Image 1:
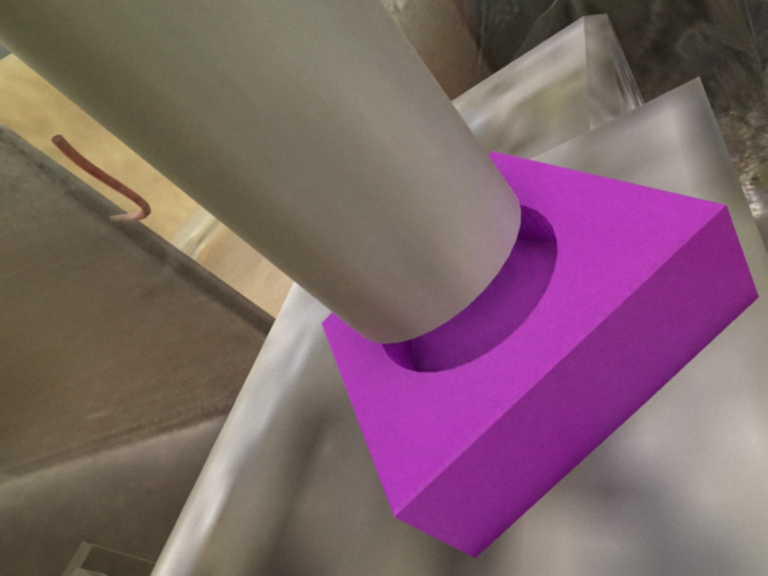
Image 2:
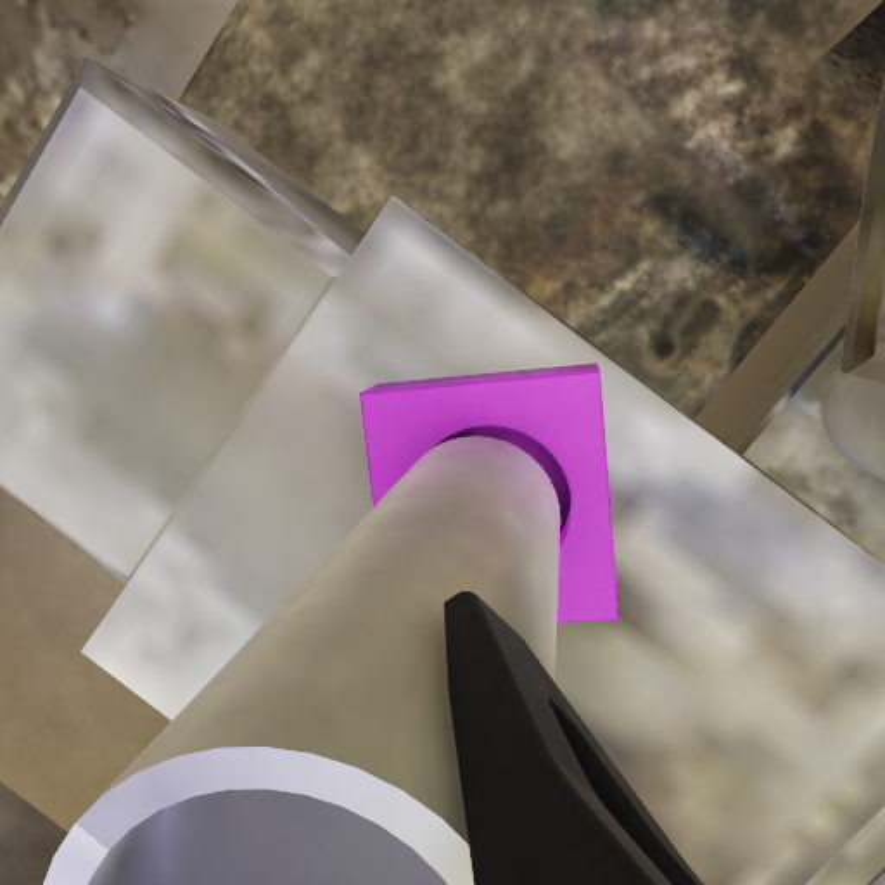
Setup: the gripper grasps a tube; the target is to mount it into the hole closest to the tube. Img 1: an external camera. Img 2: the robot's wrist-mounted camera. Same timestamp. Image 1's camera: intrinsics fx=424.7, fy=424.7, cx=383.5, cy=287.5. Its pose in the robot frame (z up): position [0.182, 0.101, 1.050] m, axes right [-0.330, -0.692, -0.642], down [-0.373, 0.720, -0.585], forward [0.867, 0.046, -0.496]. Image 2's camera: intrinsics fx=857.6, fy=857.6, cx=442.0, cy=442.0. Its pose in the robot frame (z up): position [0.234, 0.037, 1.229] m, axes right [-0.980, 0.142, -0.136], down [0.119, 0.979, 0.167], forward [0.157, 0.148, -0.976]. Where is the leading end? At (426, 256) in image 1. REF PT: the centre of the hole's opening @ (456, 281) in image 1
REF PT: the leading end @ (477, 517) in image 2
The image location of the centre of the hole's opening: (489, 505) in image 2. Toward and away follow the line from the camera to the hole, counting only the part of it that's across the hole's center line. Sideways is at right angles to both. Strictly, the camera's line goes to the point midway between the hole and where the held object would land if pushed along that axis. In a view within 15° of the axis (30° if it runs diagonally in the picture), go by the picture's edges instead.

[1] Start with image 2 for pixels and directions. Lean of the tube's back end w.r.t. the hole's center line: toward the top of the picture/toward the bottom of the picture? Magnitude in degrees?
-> up, 0.4 degrees

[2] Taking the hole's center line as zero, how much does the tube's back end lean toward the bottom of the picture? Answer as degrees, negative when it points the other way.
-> -0.4

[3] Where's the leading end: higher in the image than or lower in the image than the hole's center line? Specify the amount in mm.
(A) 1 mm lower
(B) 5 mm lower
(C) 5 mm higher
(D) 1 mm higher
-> A

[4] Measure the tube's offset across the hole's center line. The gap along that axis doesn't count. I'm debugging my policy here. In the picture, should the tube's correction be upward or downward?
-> Upward

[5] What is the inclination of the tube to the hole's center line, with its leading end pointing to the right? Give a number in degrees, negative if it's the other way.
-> +0.4

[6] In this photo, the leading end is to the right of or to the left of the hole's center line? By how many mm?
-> left, 3 mm

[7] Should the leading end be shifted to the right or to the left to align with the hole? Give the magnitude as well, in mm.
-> right, 3 mm

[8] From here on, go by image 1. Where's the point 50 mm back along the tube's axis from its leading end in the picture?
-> (247, 65)

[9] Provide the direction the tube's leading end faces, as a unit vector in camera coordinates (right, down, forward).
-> [0.64, 0.59, 0.49]

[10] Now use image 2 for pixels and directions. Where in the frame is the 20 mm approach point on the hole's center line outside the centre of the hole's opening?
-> (483, 523)

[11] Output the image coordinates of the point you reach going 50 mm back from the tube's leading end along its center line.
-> (453, 573)

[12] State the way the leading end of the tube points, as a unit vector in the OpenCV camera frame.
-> [0.14, -0.16, 0.98]

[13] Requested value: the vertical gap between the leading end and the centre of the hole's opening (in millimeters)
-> 9 mm

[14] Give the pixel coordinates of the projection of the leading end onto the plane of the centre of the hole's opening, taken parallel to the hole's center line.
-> (480, 509)

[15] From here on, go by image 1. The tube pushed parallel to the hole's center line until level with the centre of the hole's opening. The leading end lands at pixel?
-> (448, 279)
